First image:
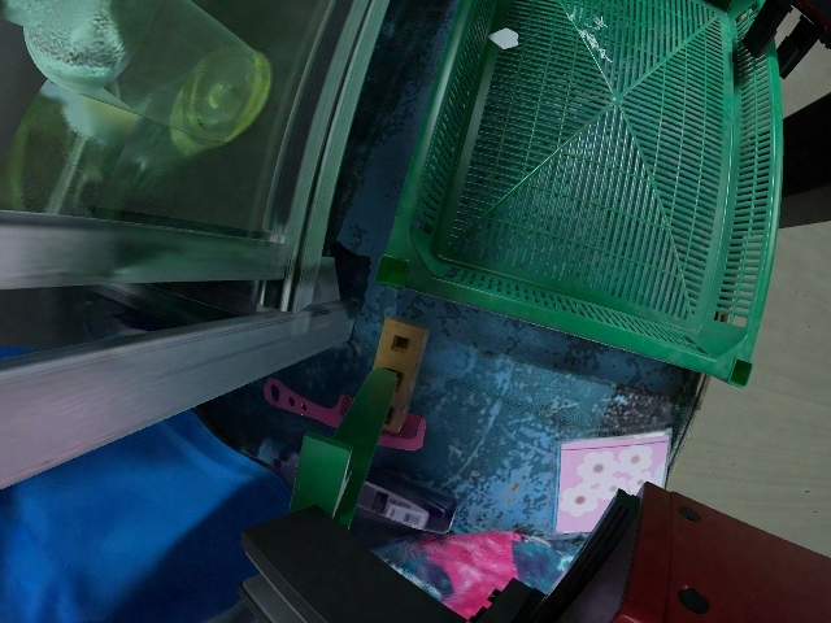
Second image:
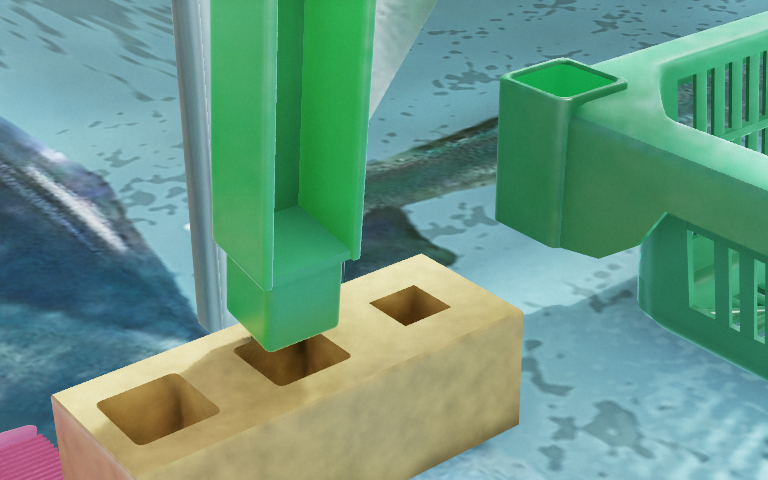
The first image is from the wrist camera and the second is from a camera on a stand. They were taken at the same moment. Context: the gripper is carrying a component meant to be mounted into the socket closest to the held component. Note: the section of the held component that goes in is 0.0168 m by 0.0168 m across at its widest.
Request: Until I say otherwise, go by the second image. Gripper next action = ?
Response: Swing the component's rear end 4° to the left and 8° further from the camera, pivoting on its leading end. Roll it 3° anticlockwise, as seen from its rear end. Move the component 1 mm to the right and 4 mm nearer to the camera. Then slide it straight in.
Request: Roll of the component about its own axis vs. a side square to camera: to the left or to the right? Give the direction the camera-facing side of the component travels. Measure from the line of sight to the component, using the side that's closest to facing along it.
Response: right
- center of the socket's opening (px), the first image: [390, 379]
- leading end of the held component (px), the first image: [384, 379]
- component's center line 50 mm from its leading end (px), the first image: [373, 403]
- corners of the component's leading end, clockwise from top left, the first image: [376, 365], [397, 372], [391, 391], [371, 385]
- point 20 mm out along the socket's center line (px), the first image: [383, 386]
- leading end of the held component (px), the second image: [282, 319]
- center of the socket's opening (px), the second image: [291, 353]
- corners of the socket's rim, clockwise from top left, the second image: [230, 349], [302, 321], [354, 356], [279, 387]
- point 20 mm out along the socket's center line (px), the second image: [287, 263]
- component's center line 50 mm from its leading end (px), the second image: [287, 95]
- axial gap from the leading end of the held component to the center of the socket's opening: 5 mm
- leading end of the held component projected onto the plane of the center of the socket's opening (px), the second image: [283, 343]
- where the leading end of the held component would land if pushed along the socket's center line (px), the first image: [386, 377]
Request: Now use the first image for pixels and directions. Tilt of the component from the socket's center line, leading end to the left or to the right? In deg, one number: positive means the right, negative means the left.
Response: -8
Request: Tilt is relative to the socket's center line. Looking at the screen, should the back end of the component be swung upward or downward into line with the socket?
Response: upward
